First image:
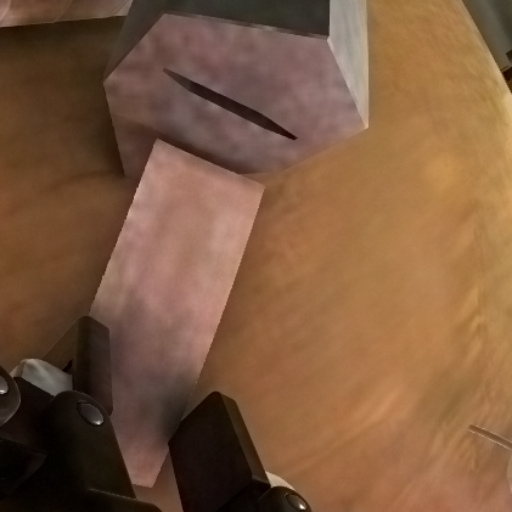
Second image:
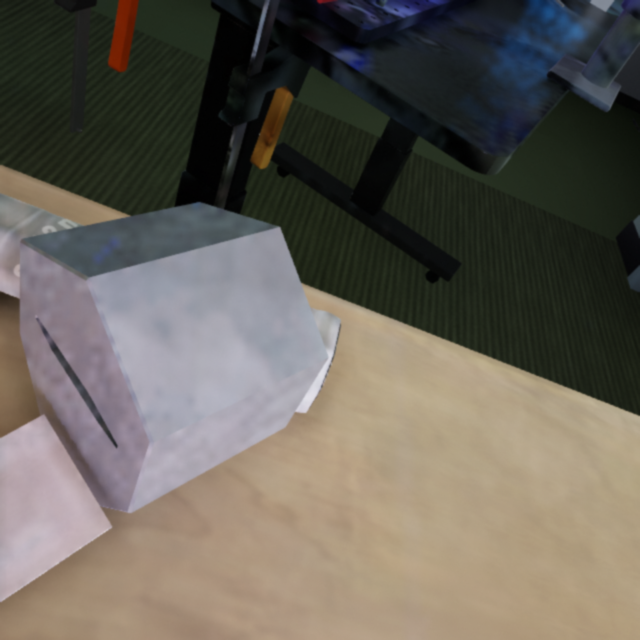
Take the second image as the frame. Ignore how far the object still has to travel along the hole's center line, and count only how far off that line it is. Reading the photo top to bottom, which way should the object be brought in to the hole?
Toward the top

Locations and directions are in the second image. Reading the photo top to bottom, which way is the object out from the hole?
Toward the bottom

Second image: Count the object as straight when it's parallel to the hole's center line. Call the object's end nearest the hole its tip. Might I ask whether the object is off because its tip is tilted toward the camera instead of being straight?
Yes

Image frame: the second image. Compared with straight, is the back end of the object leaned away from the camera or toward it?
Away from the camera

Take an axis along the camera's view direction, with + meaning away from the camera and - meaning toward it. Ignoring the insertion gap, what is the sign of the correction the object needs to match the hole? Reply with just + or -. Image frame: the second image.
-

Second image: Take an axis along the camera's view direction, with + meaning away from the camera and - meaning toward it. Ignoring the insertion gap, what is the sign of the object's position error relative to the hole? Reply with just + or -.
+

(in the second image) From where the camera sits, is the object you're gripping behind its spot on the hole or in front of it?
Behind

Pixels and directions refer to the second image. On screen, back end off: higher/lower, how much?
Lower, 7°

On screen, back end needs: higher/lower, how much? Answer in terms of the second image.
Higher, 7°
